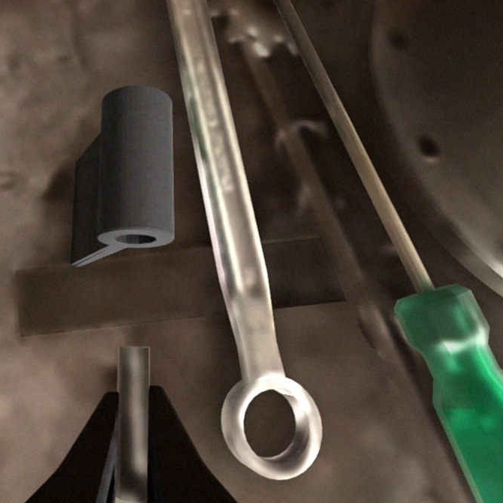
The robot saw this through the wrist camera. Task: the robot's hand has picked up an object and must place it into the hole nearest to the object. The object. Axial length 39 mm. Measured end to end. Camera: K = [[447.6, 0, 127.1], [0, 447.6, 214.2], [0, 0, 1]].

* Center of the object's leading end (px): (133, 346)
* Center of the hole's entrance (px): (135, 239)
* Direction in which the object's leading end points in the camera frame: [0.01, -0.96, 0.26]
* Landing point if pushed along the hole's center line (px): (134, 237)
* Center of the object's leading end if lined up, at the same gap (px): (134, 346)
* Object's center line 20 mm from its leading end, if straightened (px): (133, 434)
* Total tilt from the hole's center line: 2°
